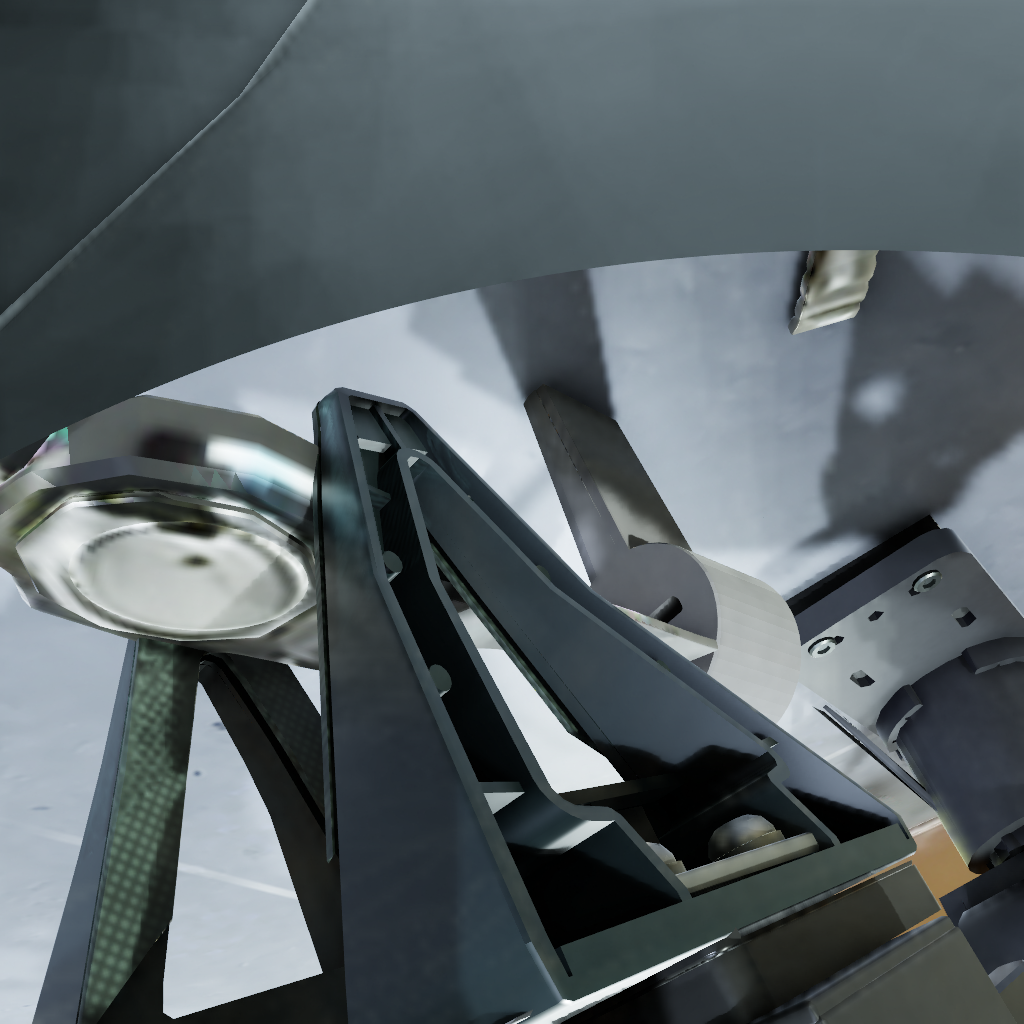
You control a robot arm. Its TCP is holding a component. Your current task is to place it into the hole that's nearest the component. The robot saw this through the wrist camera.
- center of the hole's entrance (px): (639, 635)
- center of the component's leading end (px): (674, 663)
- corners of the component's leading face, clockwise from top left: (632, 675), (716, 639), (719, 650), (634, 686)
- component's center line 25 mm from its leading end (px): (583, 633)
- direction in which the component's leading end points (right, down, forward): [0.73, 0.30, 0.62]
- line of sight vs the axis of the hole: 43°
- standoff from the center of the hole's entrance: 0.8 mm
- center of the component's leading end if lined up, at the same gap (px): (636, 634)
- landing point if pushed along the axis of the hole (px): (677, 664)

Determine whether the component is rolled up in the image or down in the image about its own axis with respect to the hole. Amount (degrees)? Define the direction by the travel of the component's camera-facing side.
16° down

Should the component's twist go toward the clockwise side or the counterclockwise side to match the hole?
counterclockwise

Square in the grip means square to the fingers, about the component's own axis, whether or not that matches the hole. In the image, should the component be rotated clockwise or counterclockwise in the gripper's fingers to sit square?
counterclockwise

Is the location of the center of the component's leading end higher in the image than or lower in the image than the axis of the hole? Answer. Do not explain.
lower

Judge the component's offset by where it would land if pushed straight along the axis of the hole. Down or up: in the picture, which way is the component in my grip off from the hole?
down

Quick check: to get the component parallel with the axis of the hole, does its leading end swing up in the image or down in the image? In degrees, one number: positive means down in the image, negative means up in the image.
-1

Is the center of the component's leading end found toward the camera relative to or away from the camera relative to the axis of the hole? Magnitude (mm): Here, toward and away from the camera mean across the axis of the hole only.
11.2 mm toward

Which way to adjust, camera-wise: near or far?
Far.

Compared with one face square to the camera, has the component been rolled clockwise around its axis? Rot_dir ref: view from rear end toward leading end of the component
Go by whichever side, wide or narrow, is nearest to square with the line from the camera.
no
